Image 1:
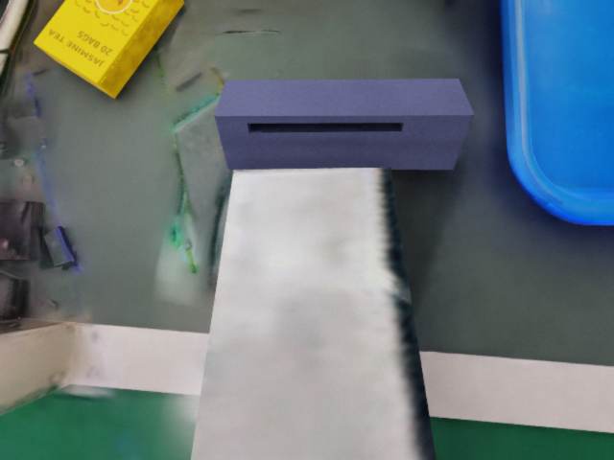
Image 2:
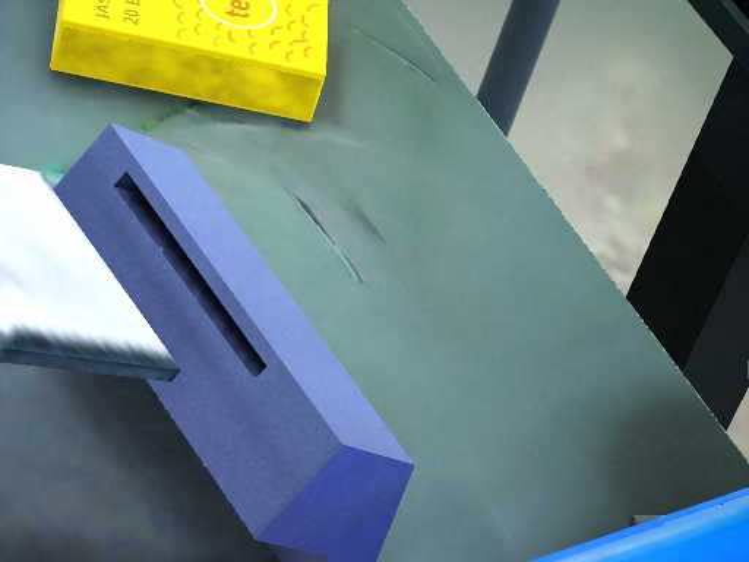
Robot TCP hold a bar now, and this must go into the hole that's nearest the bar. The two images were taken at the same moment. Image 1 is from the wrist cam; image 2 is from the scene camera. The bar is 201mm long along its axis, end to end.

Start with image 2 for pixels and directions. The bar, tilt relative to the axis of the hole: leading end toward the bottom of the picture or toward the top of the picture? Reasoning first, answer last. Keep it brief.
Leading end at [103, 275]
30 mm back along its center line: [24, 262]
If it were straight, that would be at [31, 251]
The difference has a component of 13.1 px toward the bottom of the picture
At about 3.84 px/mm, that's 13.1 / 3.84 = 3.4 mm
Its back end leans asin(3.4 / 30) = 7° that way, so its leading end points toward the top of the picture
=> up
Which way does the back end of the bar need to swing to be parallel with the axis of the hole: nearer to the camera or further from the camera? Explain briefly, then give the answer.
If it were straight, the bar would be seen about 41° from end-on
It's seen about 44° from end-on
Its back end leans 44 - 41 = 3° further from the camera, so its leading end points nearer to the camera
=> nearer
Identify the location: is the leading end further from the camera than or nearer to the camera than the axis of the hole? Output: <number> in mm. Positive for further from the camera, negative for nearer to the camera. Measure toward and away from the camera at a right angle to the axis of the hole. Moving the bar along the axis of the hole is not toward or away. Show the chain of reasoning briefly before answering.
Image 2: leading end at [103, 275], hole at [188, 273]
Image 1: leading end at [311, 171], hole at [324, 128]
Let g be the gap along the axis, d the offset away from image 2's camera, and s the offset downward in image 2
s ≈ 7.7 mm
In image 2 it looks 21.3 mm out along the axis: 0.64 g + 0.77 d - 0.01 s = 21.3
In image 1 it looks -6.4 mm across the axis (right is positive): -0.88 d + 0.48 s = -6.4
Solving: g = 19.6 mm, d = 11.5 mm
=> 11.5
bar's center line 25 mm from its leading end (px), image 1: [312, 212]
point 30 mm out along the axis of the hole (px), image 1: [324, 167]
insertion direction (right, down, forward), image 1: [0.03, -0.78, 0.63]
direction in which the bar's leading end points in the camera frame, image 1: [0.01, -0.84, 0.54]
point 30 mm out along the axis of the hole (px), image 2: [119, 249]
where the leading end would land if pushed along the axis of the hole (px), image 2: [148, 290]
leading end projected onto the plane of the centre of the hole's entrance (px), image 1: [312, 147]
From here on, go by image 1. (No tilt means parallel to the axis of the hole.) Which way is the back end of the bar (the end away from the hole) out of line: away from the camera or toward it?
Away from the camera
